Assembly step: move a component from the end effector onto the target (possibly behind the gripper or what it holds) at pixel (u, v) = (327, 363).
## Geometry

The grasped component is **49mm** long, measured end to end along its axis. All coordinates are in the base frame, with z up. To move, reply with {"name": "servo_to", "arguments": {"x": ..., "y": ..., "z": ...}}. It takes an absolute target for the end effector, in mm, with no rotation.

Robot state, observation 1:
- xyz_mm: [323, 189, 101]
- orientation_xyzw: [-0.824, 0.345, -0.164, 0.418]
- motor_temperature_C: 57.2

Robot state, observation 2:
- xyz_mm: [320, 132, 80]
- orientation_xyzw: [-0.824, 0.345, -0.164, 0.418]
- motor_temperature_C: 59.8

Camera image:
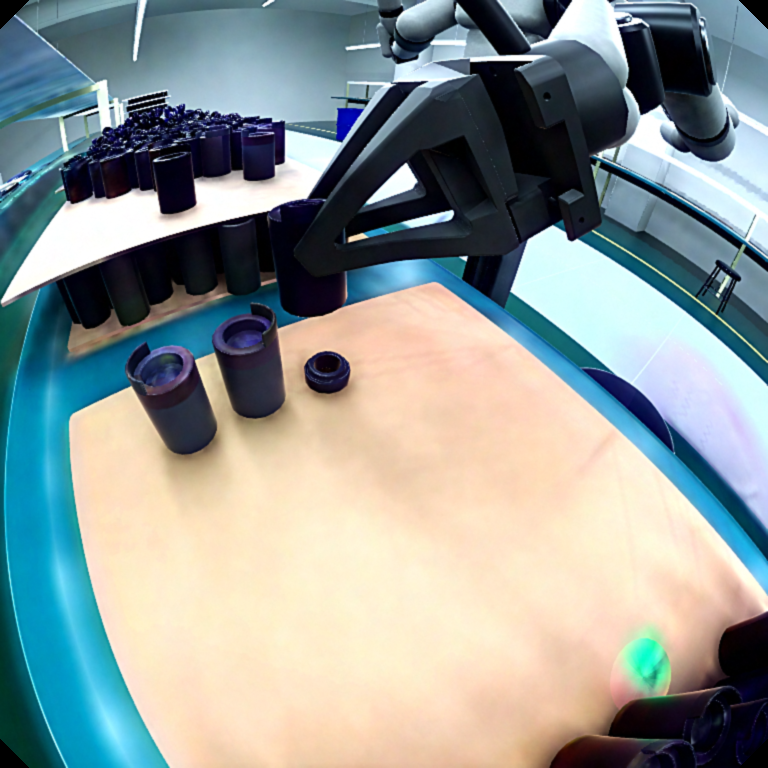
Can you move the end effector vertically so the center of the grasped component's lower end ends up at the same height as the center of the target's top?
{"name": "servo_to", "arguments": {"x": 320, "y": 132, "z": 39}}

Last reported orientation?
[-0.824, 0.345, -0.164, 0.418]

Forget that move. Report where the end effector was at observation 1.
[323, 189, 101]

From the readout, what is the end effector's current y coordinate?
132 mm

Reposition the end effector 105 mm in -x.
{"name": "servo_to", "arguments": {"x": 215, "y": 132, "z": 80}}
